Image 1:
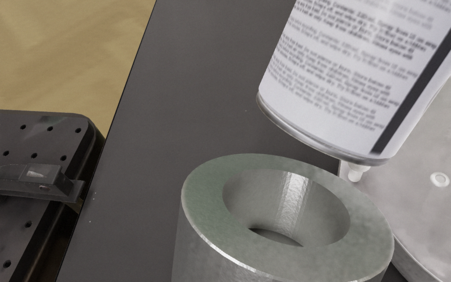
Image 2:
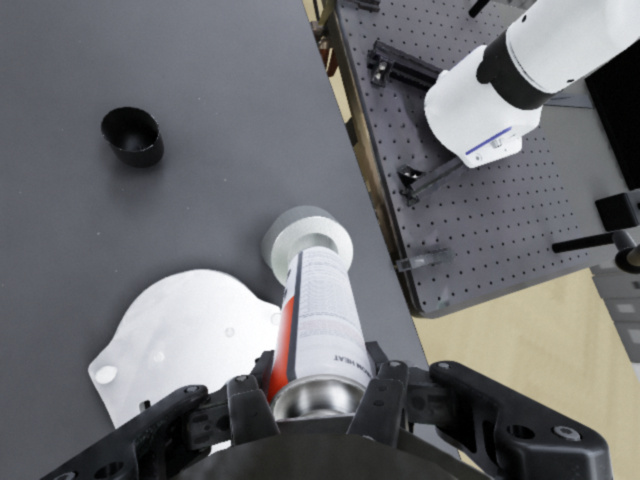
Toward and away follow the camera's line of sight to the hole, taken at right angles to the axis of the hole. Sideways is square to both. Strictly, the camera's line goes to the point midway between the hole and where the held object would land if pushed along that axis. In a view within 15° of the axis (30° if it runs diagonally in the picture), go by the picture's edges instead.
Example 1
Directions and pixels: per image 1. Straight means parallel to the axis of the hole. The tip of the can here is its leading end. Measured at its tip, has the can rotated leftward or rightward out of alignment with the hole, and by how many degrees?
Leftward, 12°

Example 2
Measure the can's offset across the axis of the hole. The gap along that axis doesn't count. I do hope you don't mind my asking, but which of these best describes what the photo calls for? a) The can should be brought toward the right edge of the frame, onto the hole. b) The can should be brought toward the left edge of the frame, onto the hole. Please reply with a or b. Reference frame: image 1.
b

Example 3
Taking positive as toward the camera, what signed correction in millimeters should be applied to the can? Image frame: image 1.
-2 mm

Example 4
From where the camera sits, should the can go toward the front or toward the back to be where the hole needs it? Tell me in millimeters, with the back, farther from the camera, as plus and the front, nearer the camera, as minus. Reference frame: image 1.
+2 mm
